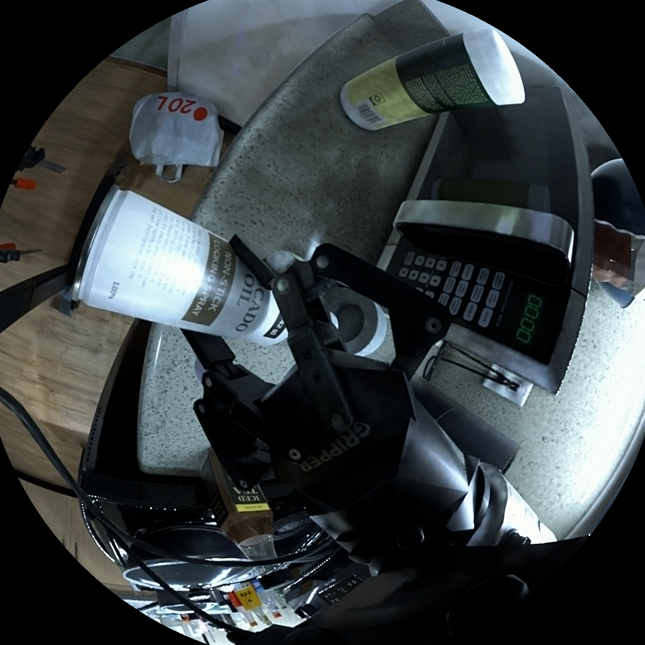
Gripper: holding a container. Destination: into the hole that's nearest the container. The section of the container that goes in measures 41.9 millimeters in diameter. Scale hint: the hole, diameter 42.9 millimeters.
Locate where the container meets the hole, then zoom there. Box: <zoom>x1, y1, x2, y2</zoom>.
<zoom>240, 250, 460, 470</zoom>
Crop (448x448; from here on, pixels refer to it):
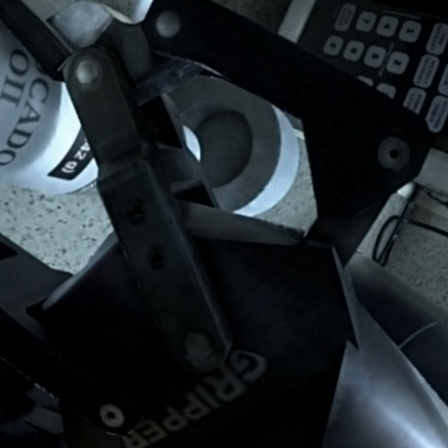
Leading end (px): (171, 156)
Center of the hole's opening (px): (209, 143)
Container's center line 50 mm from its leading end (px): (105, 132)
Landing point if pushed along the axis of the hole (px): (179, 159)
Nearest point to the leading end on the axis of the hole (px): (202, 140)
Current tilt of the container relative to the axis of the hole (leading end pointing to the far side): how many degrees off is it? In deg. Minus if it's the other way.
-7
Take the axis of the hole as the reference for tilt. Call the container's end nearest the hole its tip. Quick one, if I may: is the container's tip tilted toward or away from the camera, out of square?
Toward
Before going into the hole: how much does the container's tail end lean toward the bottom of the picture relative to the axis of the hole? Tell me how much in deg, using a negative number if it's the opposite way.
-1
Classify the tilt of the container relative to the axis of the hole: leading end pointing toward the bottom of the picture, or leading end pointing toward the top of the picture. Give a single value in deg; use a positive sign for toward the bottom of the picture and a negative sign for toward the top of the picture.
1
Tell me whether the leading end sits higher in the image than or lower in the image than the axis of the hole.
Lower
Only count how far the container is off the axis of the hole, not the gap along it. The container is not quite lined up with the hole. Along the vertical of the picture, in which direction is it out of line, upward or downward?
Downward
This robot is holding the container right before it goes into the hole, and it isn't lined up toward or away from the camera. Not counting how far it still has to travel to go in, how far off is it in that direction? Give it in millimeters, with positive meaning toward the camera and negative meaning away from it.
-12 mm
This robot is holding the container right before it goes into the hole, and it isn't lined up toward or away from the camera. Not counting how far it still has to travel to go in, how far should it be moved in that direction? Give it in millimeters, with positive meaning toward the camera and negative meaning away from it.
+12 mm
